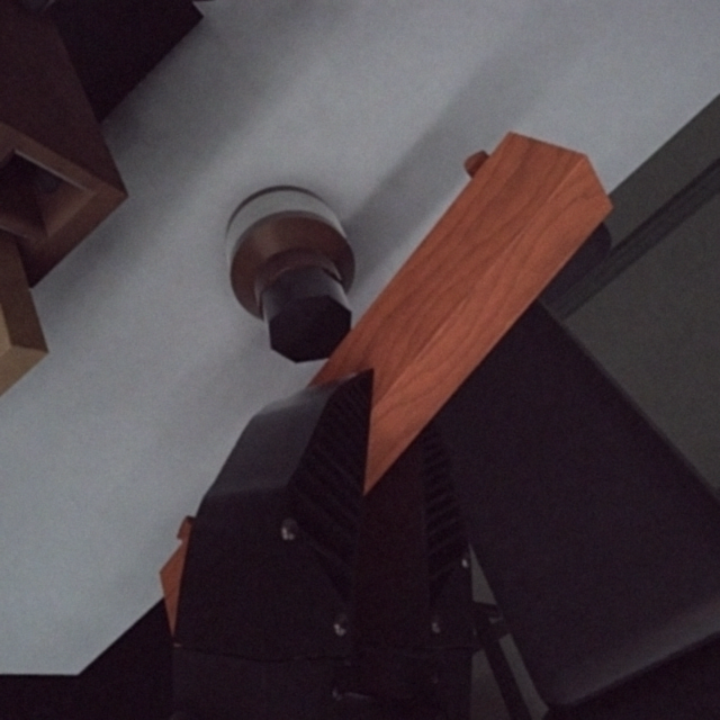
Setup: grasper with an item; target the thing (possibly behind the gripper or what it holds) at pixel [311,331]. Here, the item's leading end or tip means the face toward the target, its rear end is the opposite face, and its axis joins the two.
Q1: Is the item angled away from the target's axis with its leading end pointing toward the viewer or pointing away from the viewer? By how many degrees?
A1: away, 3°

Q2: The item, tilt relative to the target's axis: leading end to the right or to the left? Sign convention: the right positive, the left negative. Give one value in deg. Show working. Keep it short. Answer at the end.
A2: Leading end at (317, 355)
30 mm back along its center line: (362, 413)
If it were straight, that would be at (339, 427)
The difference has a component of 25.8 px to the right
At about 3.72 px/mm, that's 25.8 / 3.72 = 6.9 mm
Its rear end leans asin(6.9 / 30) = 13° that way, so its leading end points to the left
Final answer: -13

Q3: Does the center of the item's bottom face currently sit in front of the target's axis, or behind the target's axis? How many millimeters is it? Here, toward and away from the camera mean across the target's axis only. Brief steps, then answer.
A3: Leading end at (317, 355), target at (311, 331)
Gap along the axis ≈ 24.0 mm
Pushed straight on, it lands at (304, 310)
Its miss has a component of 22.2 px toward the viewer
Scale that way ≈ 2.23 px/mm
Offset = 22.2 / 2.23 = 10.0 mm
Final answer: in front, 10.0 mm

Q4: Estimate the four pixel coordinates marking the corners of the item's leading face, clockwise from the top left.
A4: (467, 154), (475, 164), (192, 522), (180, 520)
